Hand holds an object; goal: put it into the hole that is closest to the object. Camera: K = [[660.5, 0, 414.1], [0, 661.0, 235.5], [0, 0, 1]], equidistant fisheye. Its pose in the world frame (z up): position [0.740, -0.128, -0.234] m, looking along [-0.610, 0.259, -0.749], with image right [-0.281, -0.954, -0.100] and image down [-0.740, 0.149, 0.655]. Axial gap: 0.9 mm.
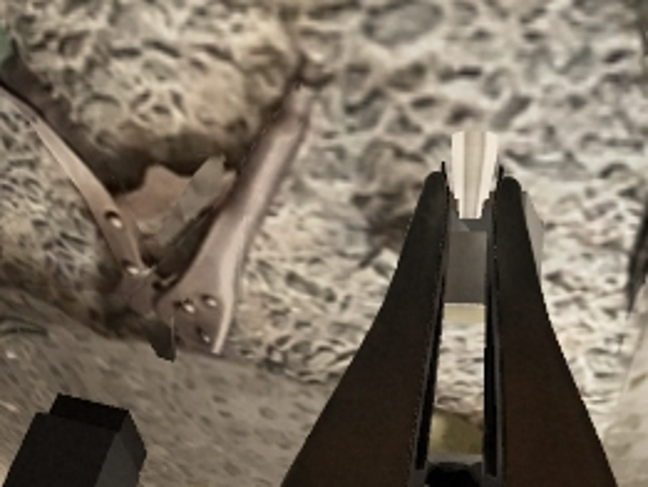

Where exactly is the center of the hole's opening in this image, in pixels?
[471, 219]
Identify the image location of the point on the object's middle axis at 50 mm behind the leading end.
[473, 163]
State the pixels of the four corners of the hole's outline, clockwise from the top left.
[451, 207], [493, 207], [491, 232], [449, 231]
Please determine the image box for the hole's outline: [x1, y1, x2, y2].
[449, 207, 493, 232]
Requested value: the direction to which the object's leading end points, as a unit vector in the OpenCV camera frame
[0.07, 0.15, 0.99]
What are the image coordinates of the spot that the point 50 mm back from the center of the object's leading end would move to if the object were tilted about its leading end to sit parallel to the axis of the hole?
[414, 141]
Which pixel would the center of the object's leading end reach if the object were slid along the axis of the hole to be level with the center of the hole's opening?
[470, 213]
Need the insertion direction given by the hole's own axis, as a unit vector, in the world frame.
[-0.83, 0.00, -0.56]
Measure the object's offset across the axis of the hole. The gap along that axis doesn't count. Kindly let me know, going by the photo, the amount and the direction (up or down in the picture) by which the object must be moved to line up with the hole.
Down, 1.6 mm
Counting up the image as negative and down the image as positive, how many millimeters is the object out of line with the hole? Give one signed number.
-1.6 mm
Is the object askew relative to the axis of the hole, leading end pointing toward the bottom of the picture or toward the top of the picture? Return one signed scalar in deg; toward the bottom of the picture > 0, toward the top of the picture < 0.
-6
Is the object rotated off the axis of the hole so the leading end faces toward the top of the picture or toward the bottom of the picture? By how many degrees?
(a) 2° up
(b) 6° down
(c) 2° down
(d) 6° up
d
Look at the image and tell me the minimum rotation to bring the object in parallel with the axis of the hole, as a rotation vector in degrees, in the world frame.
[-7, 7, 10]
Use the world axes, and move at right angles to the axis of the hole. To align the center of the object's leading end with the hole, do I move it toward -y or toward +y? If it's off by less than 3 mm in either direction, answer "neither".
neither
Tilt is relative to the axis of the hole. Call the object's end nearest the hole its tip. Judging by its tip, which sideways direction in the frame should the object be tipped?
Right
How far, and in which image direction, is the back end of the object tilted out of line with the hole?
13° to the right
